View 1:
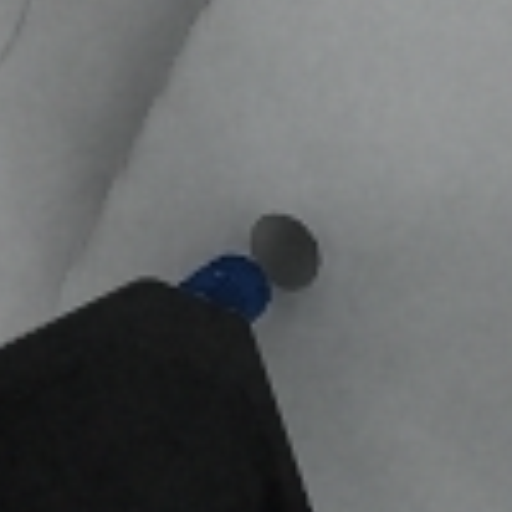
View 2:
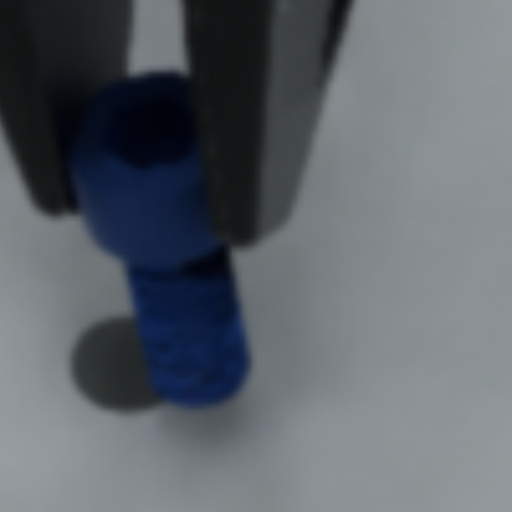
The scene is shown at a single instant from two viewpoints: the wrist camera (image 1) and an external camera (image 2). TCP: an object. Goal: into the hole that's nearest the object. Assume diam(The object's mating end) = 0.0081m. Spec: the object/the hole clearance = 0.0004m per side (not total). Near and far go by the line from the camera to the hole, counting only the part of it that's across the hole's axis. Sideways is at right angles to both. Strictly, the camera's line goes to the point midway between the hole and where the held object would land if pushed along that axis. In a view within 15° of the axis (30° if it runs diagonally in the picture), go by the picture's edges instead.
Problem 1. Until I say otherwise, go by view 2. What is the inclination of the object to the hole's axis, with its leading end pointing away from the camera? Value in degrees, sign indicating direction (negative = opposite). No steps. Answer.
-6

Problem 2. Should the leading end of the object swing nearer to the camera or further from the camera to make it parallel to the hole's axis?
Further

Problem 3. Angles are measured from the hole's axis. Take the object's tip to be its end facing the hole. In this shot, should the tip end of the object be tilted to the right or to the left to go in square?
It should be tilted to the left.

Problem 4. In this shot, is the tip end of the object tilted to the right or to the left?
It's tilted to the right.

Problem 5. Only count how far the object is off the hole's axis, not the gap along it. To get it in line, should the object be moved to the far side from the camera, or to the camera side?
To the far side from the camera, 2 mm.

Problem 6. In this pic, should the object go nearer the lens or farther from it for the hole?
Farther
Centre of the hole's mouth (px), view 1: (283, 252)
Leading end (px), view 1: (237, 287)
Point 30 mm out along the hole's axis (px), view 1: (107, 375)
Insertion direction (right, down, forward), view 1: [0.55, -0.29, 0.78]
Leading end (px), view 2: (200, 371)
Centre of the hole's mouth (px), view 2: (127, 363)
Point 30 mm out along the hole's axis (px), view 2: (133, 139)
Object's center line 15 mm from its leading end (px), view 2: (175, 249)
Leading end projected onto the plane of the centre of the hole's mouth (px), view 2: (199, 389)
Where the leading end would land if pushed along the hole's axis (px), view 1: (249, 278)
